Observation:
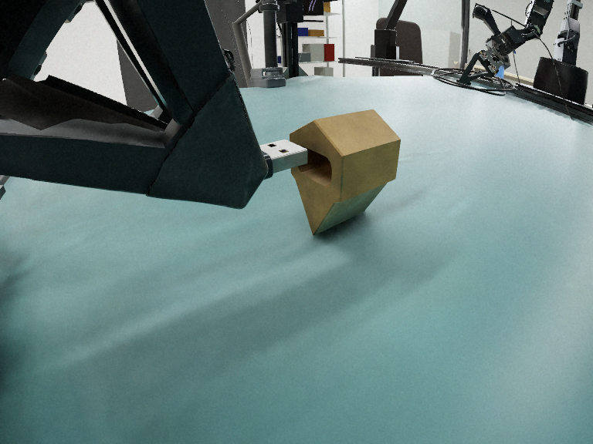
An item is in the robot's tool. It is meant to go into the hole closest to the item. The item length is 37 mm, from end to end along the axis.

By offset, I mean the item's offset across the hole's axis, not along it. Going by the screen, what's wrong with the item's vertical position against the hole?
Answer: It's high
